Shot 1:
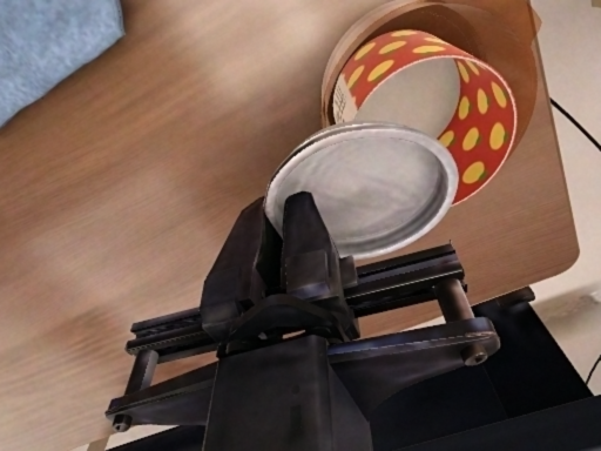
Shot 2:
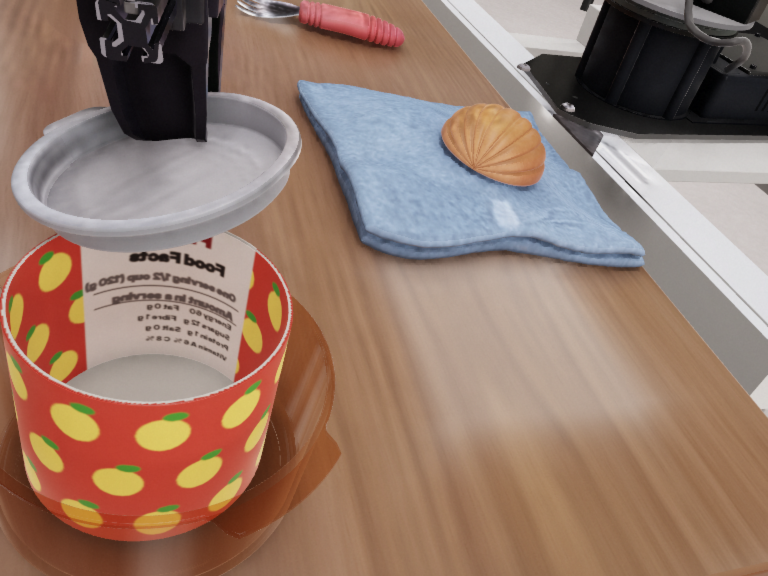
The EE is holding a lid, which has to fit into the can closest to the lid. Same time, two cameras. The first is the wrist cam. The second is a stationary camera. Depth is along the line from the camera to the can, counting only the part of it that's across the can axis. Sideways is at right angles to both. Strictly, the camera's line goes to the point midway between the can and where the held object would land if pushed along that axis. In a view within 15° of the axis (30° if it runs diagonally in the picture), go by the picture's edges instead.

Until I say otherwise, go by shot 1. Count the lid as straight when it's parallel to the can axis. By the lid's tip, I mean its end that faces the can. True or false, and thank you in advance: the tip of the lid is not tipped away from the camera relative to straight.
True
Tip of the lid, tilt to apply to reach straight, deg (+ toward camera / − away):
-16°
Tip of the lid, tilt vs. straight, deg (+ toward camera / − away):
16°
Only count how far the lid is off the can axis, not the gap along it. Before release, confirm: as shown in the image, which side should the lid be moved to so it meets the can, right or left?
Right
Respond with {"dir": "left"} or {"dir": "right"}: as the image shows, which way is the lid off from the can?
{"dir": "left"}
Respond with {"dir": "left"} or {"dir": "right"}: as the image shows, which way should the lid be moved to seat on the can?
{"dir": "right"}
